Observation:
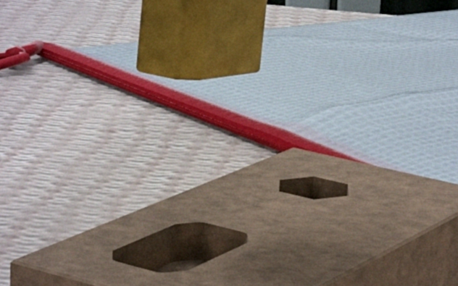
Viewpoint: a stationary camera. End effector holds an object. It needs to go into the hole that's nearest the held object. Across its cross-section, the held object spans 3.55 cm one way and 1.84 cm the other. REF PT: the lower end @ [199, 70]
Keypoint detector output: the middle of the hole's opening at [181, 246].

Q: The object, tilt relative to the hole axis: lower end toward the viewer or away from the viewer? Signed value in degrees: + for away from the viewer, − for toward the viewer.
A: -5

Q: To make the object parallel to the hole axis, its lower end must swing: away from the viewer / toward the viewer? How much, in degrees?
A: away, 5°

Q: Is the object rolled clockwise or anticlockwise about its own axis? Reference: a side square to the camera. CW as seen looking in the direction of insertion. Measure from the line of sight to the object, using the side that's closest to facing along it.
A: clockwise

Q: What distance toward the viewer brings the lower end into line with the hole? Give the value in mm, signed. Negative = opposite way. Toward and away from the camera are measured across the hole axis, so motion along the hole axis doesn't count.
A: 4.1

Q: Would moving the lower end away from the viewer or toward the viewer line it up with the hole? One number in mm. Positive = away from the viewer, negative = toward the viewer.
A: -4.1

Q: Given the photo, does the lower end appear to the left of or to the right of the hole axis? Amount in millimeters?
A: right, 2.2 mm

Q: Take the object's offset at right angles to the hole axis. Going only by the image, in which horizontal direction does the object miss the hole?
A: Rightward

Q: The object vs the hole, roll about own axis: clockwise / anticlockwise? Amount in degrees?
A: clockwise, 1°

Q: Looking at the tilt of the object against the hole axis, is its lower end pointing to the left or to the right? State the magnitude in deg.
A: left, 3°

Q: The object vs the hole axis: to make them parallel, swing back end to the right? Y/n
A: no

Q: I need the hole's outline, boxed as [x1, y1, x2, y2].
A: [112, 222, 248, 272]

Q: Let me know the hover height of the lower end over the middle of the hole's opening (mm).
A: 42.9 mm

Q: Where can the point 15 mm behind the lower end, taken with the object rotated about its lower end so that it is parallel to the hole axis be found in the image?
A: [202, 8]

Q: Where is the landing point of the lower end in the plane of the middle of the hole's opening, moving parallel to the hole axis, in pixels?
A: [190, 241]
